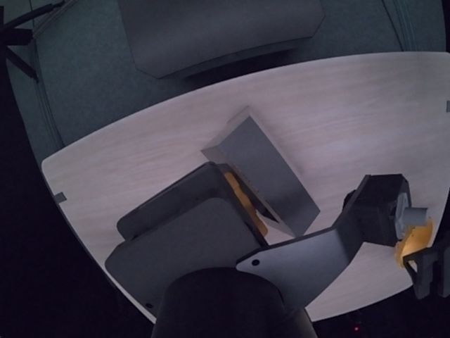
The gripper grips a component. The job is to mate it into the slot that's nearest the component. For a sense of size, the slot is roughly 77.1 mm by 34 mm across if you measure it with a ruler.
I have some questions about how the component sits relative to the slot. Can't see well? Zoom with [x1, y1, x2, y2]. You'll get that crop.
[180, 140, 300, 260]
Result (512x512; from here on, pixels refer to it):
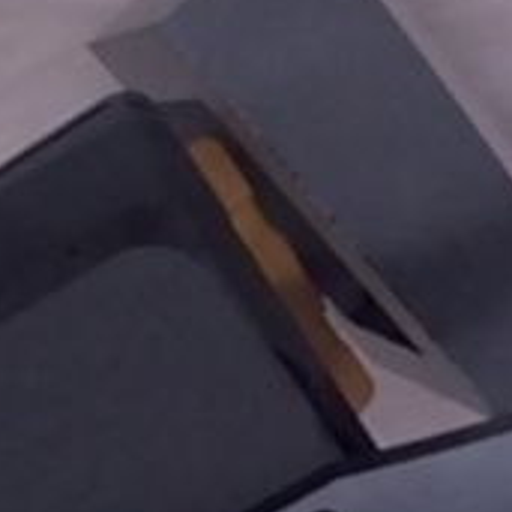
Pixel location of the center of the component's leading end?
(268, 268)
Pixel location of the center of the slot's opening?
(288, 229)
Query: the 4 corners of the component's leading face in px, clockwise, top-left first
(152, 145), (218, 129), (383, 388), (306, 377)
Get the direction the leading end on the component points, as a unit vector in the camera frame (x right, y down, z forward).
[0.68, -0.55, 0.48]
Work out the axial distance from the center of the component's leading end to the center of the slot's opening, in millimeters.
8.8
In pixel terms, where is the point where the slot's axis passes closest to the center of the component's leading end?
(261, 258)
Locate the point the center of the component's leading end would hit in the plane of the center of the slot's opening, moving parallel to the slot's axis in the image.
(295, 239)
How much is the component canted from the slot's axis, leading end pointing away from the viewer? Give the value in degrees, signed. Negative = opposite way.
16
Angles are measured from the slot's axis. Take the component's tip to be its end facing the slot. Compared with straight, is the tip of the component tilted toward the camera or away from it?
The tip is tilted 16° away from the camera.
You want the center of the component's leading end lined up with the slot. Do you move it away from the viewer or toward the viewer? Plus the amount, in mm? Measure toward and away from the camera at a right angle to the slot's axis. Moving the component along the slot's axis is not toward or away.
Hard to tell from this view: probably between 8.0 mm toward and 5.0 mm away. I'd look again from closer, or from another side.
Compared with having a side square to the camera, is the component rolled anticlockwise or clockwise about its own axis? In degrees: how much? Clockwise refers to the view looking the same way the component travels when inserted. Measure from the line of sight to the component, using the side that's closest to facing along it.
24° clockwise
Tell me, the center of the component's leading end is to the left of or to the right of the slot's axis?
right
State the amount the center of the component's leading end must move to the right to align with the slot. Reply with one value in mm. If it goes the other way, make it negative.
-2.6
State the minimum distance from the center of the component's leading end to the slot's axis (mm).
3.7
